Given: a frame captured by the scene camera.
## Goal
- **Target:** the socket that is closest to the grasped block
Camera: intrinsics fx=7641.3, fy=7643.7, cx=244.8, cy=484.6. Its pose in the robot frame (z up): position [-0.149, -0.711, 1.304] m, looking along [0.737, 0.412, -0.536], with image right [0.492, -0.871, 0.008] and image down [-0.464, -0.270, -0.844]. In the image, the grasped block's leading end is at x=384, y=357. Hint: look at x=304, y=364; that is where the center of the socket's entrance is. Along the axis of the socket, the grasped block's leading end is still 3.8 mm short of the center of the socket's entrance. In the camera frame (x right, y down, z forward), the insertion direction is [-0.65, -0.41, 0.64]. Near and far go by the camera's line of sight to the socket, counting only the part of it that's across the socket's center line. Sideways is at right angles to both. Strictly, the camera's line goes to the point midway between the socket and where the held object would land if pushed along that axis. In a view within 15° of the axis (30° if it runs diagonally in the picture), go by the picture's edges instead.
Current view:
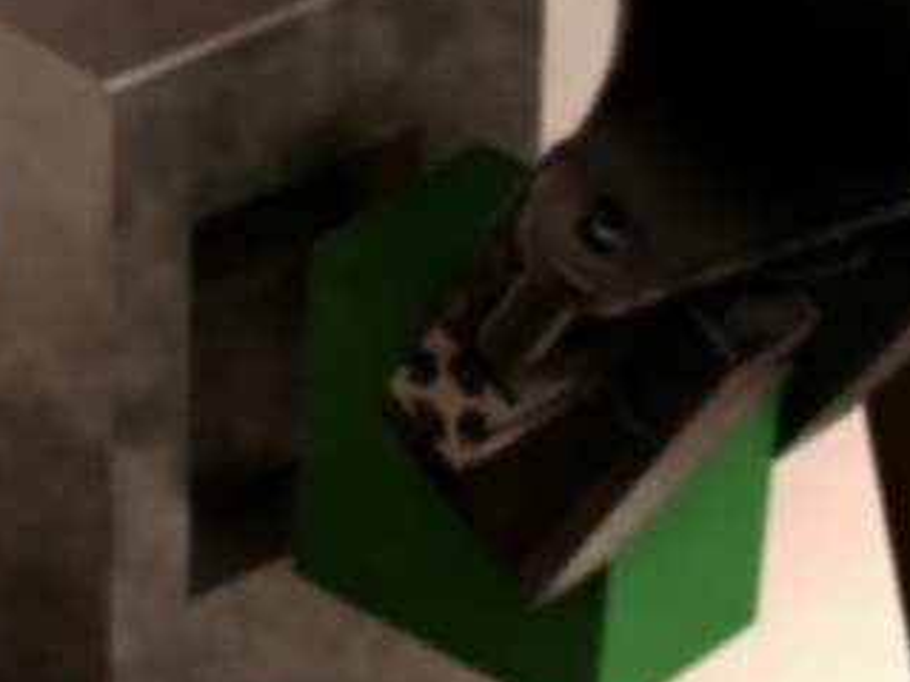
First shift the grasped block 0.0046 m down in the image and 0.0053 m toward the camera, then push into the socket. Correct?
Not yet. Swing the grasped block's tail end 3.5° down in the image and 8.7° toward the camera, pivoting on its leading end. Then make that move, and guide it straight in.
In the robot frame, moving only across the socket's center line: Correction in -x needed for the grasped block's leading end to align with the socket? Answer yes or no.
yes
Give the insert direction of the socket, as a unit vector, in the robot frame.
[0.34, 0.94, 0.00]
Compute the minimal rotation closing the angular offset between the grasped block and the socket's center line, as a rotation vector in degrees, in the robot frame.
[-3, 1, -9]
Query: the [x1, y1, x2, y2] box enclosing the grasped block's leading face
[290, 137, 480, 575]
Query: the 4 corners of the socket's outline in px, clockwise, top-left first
x=190, y=224, x=422, y=124, x=413, y=497, x=188, y=601
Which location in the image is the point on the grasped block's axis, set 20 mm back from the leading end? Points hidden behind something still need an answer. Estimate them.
x=546, y=439
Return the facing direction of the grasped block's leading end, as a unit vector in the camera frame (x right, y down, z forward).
[-0.76, -0.40, 0.51]
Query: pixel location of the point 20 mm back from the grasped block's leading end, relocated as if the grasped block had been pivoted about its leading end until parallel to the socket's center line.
x=524, y=441
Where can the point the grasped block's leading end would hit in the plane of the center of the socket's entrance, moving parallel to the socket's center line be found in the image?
x=358, y=341
